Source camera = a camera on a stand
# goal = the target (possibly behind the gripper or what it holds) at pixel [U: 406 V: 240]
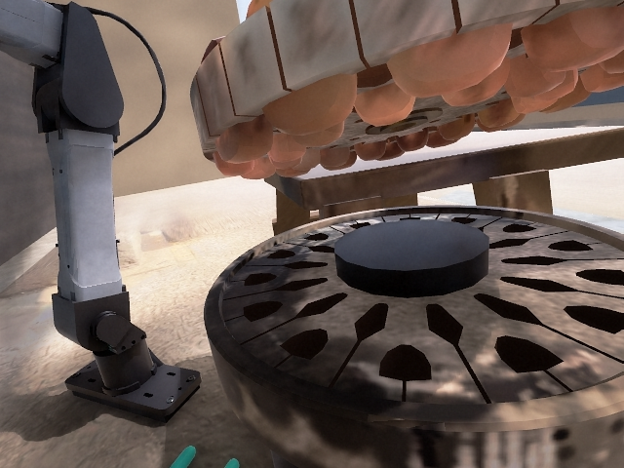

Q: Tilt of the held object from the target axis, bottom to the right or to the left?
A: Right
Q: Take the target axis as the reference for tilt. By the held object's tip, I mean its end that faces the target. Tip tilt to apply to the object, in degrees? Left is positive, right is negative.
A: +7.2°
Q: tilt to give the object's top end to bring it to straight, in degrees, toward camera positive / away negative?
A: +10.7°
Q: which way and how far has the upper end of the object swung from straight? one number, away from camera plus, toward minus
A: +10.7°
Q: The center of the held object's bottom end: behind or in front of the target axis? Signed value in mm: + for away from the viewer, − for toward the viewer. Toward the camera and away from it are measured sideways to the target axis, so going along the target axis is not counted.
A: -11
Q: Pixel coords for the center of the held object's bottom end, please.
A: (406, 141)
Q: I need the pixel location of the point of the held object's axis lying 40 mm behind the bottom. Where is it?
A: (384, 21)
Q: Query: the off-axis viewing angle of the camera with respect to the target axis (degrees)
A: 70.7°
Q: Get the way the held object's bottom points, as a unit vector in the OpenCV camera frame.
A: [0.21, 0.98, 0.08]
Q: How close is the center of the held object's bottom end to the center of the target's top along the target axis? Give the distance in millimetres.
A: 39 mm
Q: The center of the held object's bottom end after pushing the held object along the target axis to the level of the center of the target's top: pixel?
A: (412, 249)
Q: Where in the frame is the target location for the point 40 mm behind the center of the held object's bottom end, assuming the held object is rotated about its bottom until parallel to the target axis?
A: (399, 8)
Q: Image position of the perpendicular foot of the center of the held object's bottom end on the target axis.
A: (400, 140)
